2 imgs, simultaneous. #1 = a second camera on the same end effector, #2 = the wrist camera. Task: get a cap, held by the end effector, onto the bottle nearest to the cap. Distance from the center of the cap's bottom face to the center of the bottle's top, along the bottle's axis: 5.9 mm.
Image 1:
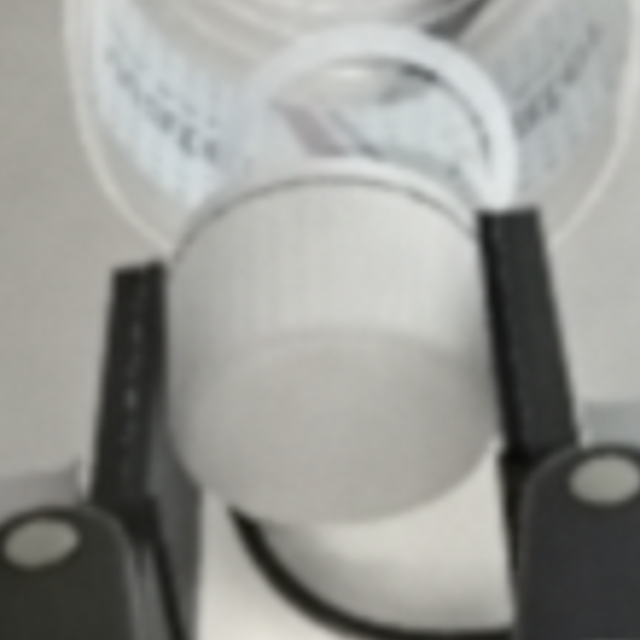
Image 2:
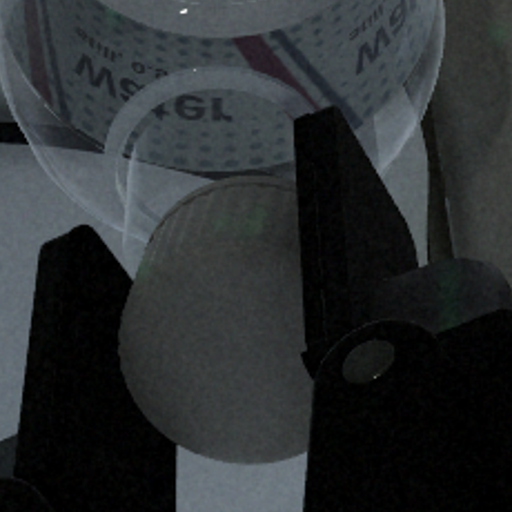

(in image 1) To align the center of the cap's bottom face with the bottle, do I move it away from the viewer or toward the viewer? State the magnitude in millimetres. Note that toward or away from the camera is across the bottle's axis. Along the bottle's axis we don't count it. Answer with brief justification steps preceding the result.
Image 1: leading end at (327, 270), bottle at (376, 254)
Image 2: leading end at (258, 286), bottle at (217, 252)
Let g be the gap along the axis, d the offset away from image 1's camera, and s the offset to the right in image 1
s ≈ -4.3 mm
In image 1 it looks 1.0 mm out along the axis: 0.49 g + 0.87 d + 0.02 s = 1.0
In image 2 it looks 3.9 mm out along the axis: 0.65 g - 0.69 d + 0.32 s = 3.9
Solving: g = 5.9 mm, d = -2.1 mm
Answer: 2.1 mm away
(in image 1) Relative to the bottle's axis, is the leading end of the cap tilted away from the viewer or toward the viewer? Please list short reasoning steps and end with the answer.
Leading end at (327, 270)
10 mm back along its center line: (332, 359)
If it were straight, that would be at (330, 330)
The difference has a component of 31.1 px away from the viewer
At about 10.28 px/mm, that's 31.1 / 10.28 = 3.0 mm
Its rear end leans asin(3.0 / 10) = 17° that way, so its leading end points toward the viewer
Answer: toward
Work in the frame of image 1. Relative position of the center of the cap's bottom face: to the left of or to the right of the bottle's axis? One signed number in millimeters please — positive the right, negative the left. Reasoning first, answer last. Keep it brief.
Leading end at (327, 270), bottle at (376, 254)
Gap along the axis ≈ 5.9 mm
Pushed straight on, it lands at (326, 237)
Its miss has a component of 48.9 px to the left
Scale that way ≈ 11.28 px/mm
Offset = 48.9 / 11.28 = 4.3 mm
Answer: -4.3
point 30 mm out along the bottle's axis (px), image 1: (393, 444)
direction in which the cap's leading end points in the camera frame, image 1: [-0.11, -0.76, 0.64]
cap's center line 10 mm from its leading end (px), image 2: (250, 325)
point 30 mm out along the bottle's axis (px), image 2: (217, 440)
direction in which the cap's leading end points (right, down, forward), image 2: [0.09, -0.41, 0.91]
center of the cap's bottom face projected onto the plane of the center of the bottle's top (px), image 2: (257, 253)
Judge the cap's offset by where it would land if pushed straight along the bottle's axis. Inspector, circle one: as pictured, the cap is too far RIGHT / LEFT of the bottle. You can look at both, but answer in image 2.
Right
